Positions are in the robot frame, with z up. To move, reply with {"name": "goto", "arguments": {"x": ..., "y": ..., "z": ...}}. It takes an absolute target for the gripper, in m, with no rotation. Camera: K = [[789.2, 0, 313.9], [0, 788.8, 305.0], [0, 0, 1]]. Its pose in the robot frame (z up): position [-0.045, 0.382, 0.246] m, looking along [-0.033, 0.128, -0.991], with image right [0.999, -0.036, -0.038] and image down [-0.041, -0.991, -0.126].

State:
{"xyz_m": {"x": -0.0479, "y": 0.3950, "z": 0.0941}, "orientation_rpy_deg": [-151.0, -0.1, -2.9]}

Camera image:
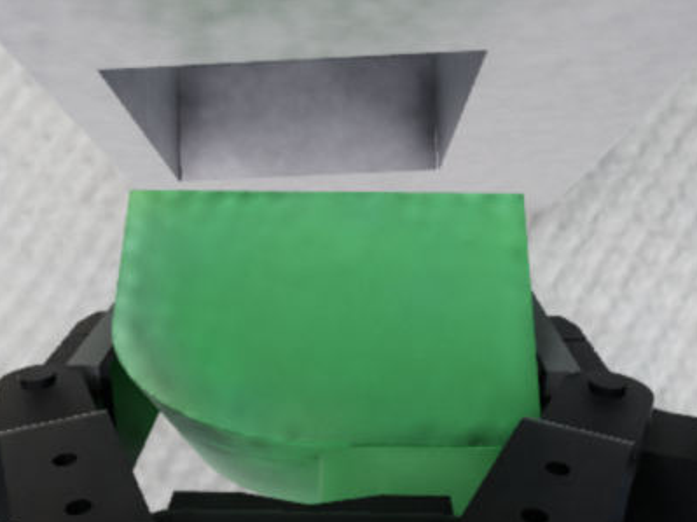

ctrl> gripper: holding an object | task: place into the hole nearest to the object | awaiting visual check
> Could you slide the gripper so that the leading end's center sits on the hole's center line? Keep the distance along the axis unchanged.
{"name": "goto", "arguments": {"x": -0.0522, "y": 0.3950, "z": 0.0932}}
